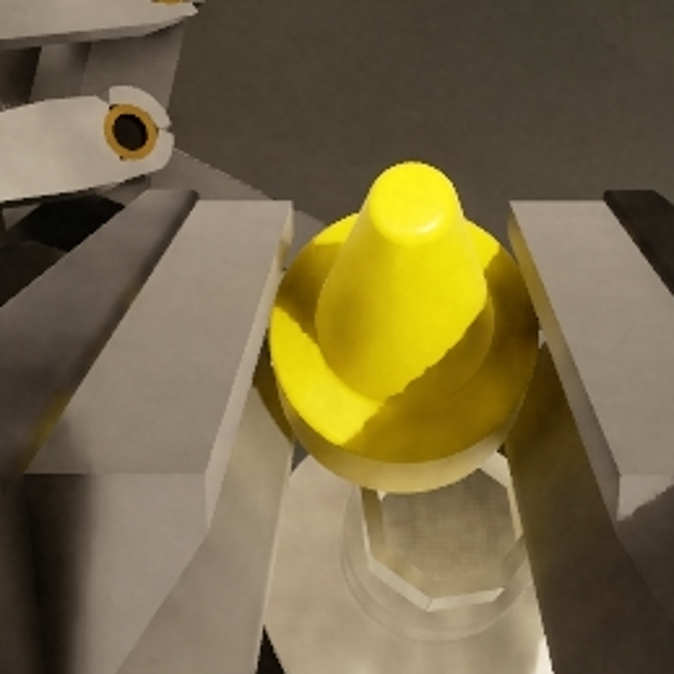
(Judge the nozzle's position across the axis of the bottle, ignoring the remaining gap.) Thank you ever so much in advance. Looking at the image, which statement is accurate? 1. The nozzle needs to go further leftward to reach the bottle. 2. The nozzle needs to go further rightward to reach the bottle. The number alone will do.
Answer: 2

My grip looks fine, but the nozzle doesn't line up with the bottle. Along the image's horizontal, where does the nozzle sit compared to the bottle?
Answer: To the left of it.

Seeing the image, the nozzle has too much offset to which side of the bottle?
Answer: The left

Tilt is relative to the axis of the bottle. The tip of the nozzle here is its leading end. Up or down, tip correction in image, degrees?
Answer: Up 2°

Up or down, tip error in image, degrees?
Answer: Down 2°

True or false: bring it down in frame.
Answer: True

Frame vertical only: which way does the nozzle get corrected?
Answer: Toward the bottom
